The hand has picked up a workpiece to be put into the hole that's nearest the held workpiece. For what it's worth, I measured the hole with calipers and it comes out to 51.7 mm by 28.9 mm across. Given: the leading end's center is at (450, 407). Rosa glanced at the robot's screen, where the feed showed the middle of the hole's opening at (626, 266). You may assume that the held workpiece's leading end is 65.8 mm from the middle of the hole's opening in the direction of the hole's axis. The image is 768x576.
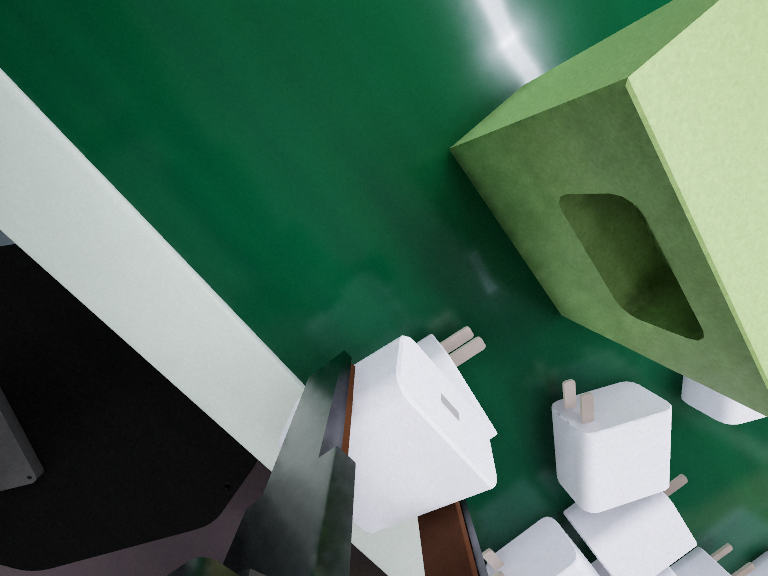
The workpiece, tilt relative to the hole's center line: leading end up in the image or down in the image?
Down
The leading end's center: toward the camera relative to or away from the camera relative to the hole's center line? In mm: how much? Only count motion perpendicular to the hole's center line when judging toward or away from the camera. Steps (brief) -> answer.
Leading end at (450, 407), hole at (626, 266)
Gap along the axis ≈ 65.8 mm
Pushed straight in, it lands at (614, 272)
Its miss has a component of 12.4 px away from the camera
Scale that way ≈ 1.63 px/mm
Offset = 12.4 / 1.63 = 7.6 mm
=> Away, 7.6 mm
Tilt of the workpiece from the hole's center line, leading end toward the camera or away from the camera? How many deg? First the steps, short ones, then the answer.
If it were straight, the workpiece would be seen about 96° from end-on
It's seen about 111° from end-on
Its tail end leans 111 - 96 = 15° away from the camera, so its leading end points toward the camera
=> Toward, 15°
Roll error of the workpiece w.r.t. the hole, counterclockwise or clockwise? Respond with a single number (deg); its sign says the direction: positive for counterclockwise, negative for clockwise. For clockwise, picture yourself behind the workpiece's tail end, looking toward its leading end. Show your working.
Across its leading end, its midline runs from (400, 352) to (493, 455)
Matched to the hole, that would run from (400, 353) to (493, 454)
So it's rolled about 1° counterclockwise
=> 1
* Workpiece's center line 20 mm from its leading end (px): (400, 431)
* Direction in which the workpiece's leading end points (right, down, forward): [0.77, -0.53, -0.35]
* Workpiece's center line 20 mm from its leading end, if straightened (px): (401, 447)
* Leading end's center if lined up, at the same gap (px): (450, 411)
